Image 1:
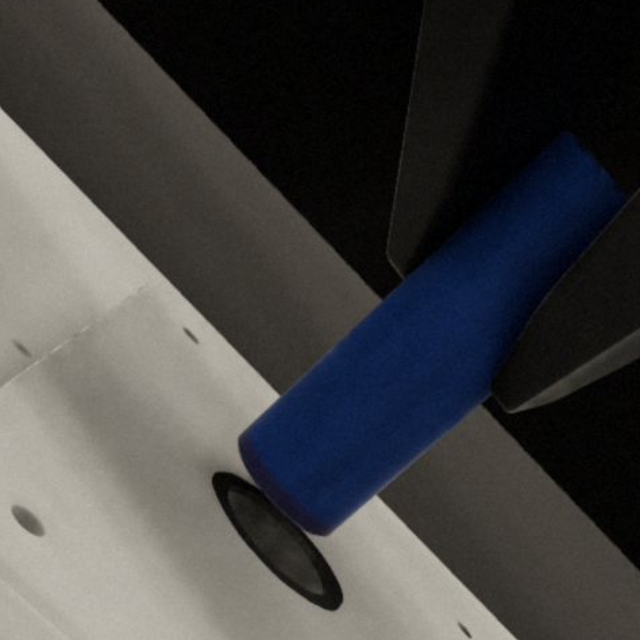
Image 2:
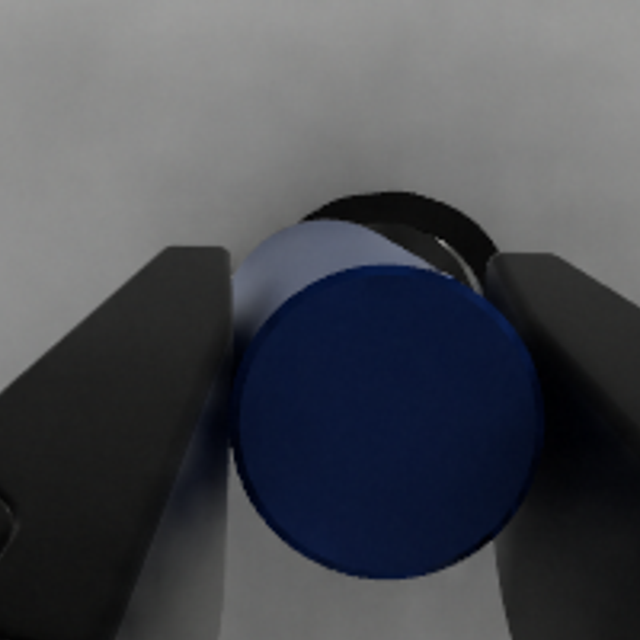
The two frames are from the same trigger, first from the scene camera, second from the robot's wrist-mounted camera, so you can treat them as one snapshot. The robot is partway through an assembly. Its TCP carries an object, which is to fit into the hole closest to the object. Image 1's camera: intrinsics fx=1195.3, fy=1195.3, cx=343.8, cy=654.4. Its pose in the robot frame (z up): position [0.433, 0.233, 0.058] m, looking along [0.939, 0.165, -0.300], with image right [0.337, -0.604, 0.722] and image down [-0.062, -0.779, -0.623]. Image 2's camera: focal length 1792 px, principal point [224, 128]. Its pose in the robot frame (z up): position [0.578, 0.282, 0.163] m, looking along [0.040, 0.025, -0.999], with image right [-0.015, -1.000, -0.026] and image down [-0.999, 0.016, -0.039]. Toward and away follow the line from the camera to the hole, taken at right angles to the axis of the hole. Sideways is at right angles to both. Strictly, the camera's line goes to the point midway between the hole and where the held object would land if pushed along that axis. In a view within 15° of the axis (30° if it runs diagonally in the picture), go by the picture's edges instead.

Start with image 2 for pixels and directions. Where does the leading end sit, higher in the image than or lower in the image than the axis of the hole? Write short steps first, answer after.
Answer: Leading end at [325, 321], hole at [383, 328]
Gap along the axis ≈ 4.2 mm
Pushed straight in, it lands at [323, 318]
Its miss has a component of 9.9 px up in the image
Scale that way ≈ 12.39 px/mm
Offset = 9.9 / 12.39 = 0.8 mm
Answer: Higher
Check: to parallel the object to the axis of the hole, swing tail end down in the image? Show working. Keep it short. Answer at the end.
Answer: Leading end at [325, 321]
30 mm back along its center line: [356, 369]
If it were straight, that would be at [339, 355]
The difference has a component of 14.2 px down in the image
At about 16.22 px/mm, that's 14.2 / 16.22 = 0.9 mm
Its tail end leans asin(0.9 / 30) = 2° that way, so its leading end points up in the image
Answer: No
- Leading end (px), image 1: [282, 487]
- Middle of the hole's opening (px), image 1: [279, 540]
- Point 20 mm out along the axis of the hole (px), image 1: [400, 427]
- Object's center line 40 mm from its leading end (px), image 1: [541, 254]
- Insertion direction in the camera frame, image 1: [-0.72, 0.62, 0.30]
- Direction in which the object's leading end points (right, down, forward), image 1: [-0.73, 0.60, 0.33]
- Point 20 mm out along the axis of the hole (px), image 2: [401, 349]
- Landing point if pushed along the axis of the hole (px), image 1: [258, 510]
